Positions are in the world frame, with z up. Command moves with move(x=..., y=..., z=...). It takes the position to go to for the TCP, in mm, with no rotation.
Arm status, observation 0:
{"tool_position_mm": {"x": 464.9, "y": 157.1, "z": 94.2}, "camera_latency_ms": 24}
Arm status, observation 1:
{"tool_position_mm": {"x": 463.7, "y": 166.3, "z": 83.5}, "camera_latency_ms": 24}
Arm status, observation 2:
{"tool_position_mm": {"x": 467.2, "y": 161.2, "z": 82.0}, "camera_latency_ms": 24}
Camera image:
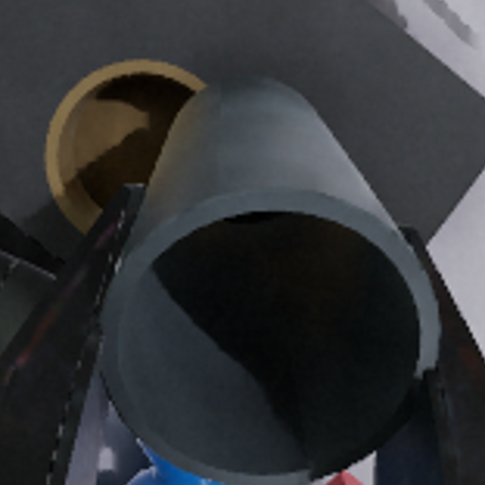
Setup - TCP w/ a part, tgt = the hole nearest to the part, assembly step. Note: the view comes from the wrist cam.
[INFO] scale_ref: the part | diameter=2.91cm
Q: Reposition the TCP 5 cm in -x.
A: move(x=417.2, y=161.2, z=82.0)
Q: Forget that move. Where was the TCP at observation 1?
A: {"x": 463.7, "y": 166.3, "z": 83.5}
